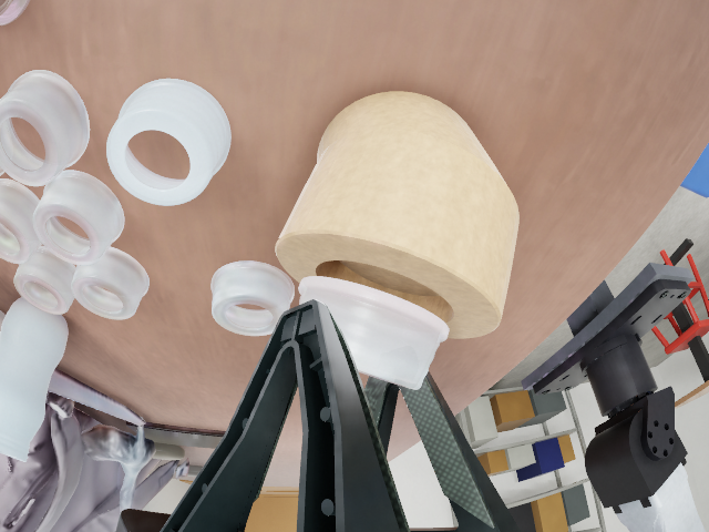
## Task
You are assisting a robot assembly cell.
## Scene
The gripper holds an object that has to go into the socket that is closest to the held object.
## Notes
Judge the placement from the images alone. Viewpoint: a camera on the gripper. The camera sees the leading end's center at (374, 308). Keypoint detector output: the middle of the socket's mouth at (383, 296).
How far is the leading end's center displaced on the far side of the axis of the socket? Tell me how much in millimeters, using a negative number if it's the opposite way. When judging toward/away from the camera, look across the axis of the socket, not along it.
-8

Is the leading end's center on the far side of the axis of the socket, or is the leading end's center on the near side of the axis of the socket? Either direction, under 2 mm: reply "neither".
Near side

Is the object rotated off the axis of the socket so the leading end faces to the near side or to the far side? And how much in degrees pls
Near side, 4°

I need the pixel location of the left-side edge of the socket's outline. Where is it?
(315, 272)

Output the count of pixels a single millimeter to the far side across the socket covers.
1.0

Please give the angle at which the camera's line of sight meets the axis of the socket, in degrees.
73°

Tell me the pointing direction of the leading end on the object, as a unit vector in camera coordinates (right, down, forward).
[0.33, -0.90, 0.28]

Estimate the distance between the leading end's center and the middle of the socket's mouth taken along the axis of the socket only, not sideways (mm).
7 mm

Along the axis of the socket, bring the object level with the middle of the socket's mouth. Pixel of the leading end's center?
(381, 287)
